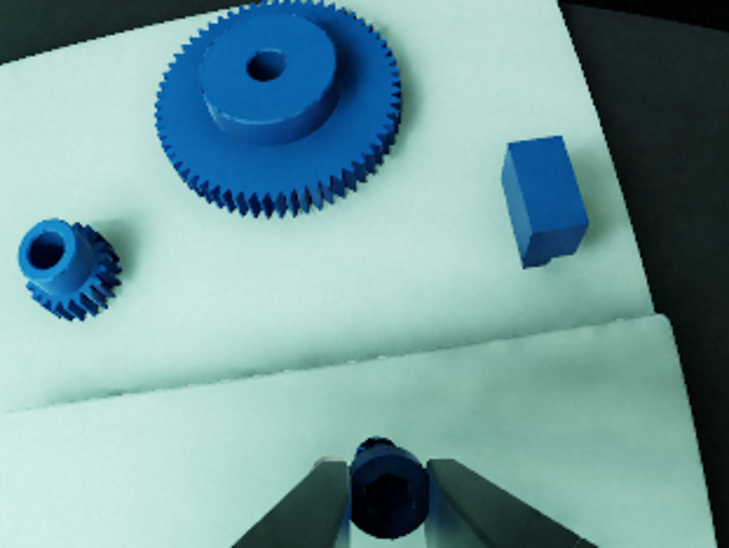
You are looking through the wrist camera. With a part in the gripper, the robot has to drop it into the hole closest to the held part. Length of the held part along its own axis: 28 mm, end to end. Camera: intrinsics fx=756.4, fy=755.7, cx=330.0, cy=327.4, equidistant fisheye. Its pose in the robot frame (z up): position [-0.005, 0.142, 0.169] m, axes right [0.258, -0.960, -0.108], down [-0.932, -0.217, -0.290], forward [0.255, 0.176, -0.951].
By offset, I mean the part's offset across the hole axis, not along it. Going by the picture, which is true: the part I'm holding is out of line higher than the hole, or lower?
higher
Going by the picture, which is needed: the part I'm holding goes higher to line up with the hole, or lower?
lower
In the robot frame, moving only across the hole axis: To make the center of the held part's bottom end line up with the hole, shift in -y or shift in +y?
+y
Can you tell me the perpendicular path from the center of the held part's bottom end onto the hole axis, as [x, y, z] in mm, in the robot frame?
[-4.3, 8.8, 0.0]
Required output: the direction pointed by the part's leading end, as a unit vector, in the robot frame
[0.28, 0.18, -0.94]
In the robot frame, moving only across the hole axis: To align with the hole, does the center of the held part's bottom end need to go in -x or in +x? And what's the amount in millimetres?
4 mm -x
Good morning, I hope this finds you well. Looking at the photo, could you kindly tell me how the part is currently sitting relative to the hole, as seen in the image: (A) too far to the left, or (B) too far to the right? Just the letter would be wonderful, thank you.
B
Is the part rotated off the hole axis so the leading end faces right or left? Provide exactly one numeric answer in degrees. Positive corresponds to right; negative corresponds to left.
-6
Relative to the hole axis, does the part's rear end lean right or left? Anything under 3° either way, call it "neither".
right
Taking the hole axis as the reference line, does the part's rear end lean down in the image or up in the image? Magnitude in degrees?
19° down
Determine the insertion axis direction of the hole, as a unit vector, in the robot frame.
[0.00, 0.00, -1.00]
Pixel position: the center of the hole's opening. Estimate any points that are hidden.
[332, 477]
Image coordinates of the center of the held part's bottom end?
[376, 458]
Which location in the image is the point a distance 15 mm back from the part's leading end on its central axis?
[382, 477]
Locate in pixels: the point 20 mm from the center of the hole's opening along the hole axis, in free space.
[319, 466]
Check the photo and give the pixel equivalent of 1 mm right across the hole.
5.0
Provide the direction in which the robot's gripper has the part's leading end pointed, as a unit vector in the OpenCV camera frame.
[0.00, -0.03, 1.00]
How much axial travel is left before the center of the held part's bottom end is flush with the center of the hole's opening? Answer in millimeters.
Unclear from nearly end-on: about 10 to 26 mm. A side view would help.
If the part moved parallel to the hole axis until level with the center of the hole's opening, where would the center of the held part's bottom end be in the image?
[380, 467]
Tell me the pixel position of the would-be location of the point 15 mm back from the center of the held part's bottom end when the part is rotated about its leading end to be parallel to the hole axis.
[372, 446]
